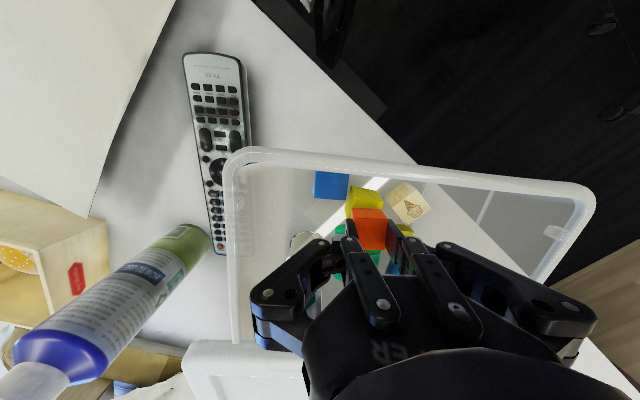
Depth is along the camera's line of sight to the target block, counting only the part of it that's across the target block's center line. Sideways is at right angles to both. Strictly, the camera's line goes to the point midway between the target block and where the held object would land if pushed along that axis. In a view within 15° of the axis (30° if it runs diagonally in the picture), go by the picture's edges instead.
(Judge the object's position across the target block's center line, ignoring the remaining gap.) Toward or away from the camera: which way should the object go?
Toward the camera

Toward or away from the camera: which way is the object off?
Away from the camera

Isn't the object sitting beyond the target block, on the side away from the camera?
Yes

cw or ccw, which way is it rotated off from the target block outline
ccw

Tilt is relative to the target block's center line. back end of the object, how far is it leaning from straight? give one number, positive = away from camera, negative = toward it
-7.3°

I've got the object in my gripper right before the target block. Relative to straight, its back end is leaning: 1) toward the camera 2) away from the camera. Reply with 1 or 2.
1

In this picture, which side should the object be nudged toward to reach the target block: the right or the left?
It should be nudged toward the right.

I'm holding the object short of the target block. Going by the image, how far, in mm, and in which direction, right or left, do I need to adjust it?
4.9 mm, right

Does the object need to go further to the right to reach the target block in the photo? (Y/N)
Y
